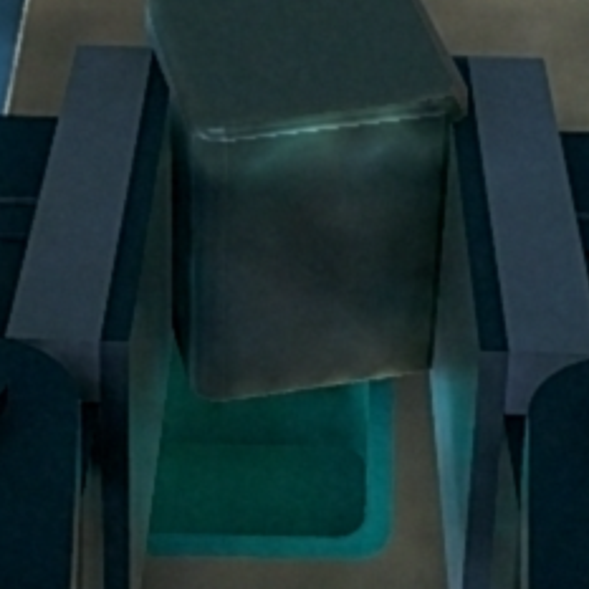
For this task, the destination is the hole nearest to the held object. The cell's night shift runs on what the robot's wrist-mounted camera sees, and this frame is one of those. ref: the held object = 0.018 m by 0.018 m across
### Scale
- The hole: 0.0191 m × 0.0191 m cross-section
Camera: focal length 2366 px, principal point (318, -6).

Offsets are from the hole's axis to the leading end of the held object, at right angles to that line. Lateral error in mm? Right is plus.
4 mm
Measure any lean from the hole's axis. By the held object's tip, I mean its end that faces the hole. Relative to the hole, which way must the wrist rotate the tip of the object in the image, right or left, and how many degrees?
Right, 2 degrees
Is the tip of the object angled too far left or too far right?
Too far left
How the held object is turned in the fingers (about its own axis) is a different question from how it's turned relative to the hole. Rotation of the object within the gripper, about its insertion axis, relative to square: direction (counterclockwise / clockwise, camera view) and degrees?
counterclockwise, 15°
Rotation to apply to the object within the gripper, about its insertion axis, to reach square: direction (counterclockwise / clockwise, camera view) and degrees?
clockwise, 15°
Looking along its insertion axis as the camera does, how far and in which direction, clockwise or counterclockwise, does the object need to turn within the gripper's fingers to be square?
It needs to turn 15° clockwise in the fingers.
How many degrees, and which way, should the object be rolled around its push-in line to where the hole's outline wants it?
15° clockwise.
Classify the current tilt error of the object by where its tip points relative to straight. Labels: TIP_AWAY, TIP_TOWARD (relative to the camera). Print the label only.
TIP_TOWARD
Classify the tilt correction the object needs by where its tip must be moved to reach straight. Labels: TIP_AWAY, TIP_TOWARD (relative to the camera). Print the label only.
TIP_AWAY
